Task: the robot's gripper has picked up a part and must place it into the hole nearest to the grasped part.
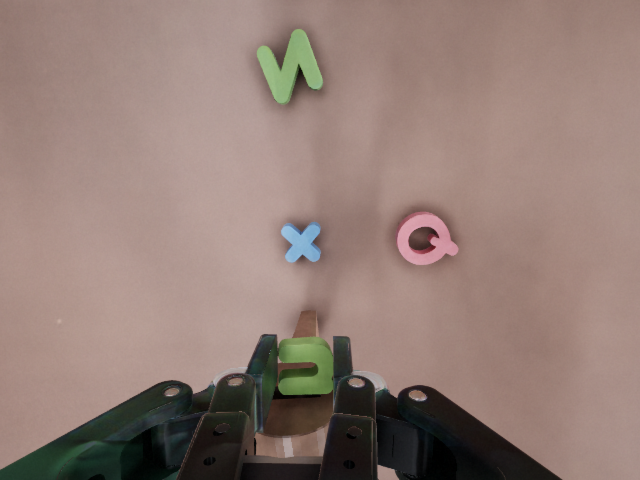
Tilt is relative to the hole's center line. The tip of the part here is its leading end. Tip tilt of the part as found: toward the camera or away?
As found, the tip is tilted 8° toward the camera.

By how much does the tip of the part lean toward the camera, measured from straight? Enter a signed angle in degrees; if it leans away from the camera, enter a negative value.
8°

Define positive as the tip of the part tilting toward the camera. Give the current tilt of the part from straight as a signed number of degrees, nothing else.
8

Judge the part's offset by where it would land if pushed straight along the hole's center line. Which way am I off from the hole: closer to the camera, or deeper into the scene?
Closer to the camera.

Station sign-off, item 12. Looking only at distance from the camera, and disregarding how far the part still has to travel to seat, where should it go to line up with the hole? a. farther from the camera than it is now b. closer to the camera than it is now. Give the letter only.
a

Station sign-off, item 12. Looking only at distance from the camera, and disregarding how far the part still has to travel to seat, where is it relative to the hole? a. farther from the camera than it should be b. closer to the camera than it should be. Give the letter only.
b

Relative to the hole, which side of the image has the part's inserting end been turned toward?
Left

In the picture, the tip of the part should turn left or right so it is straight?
right

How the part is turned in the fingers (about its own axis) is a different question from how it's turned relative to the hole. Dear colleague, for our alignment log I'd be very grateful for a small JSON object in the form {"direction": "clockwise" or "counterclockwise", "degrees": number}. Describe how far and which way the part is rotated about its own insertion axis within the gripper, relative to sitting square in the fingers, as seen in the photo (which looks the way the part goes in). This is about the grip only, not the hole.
{"direction": "counterclockwise", "degrees": 6}

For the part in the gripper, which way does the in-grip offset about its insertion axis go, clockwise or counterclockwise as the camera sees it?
counterclockwise

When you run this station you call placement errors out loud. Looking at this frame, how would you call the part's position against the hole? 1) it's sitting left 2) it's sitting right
2

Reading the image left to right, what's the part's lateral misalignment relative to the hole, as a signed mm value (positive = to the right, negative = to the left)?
+6.0 mm

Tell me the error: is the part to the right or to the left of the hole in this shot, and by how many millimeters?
To the right, 6.0 millimeters

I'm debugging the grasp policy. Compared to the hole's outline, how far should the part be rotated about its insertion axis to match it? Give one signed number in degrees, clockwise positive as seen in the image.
9°
